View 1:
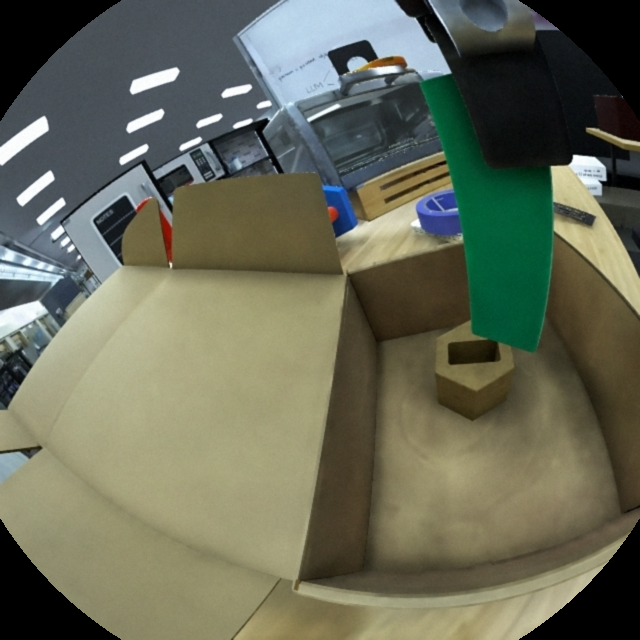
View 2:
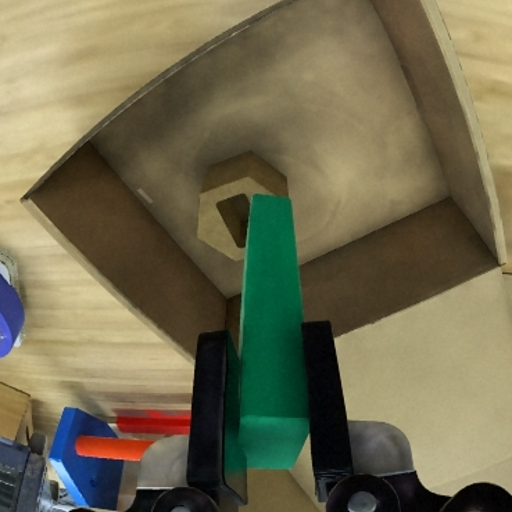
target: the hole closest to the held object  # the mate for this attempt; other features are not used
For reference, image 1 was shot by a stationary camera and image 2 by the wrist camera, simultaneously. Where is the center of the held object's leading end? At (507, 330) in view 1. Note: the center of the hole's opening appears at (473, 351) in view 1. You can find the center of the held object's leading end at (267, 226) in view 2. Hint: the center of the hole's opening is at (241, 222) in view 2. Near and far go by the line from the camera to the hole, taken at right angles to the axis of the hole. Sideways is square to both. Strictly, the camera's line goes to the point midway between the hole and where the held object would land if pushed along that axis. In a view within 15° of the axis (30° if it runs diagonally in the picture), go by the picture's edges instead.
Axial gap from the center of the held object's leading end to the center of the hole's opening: 33.5 mm
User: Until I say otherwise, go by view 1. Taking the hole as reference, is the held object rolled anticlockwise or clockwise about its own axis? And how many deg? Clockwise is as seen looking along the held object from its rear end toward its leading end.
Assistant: Clockwise, 28.2°
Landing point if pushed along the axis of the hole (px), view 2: (267, 188)
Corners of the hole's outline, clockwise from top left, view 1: (447, 342), (497, 338), (501, 361), (447, 365)
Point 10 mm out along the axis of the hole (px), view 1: (473, 339)
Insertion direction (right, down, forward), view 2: [-0.06, -0.63, 0.77]
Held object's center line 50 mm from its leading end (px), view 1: (507, 208)
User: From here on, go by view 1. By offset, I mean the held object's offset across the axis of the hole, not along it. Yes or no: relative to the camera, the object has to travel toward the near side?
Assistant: No
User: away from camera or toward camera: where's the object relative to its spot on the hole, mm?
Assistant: toward camera, 15.7 mm
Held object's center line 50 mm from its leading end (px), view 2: (267, 320)
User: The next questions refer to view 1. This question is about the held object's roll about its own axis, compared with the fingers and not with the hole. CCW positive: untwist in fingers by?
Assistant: +14.6°
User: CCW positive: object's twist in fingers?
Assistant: -14.6°
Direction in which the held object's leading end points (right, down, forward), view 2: [-0.05, -0.64, 0.77]
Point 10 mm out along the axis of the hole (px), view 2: (240, 233)
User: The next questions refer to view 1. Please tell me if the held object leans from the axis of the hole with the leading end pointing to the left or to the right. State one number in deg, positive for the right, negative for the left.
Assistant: 0.3
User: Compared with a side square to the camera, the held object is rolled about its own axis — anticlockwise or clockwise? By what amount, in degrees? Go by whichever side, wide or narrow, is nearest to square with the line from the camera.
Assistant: Clockwise, 12.5°
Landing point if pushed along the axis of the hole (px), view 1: (499, 378)
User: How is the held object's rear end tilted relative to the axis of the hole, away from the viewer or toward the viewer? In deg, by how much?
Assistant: Away, 0.4°
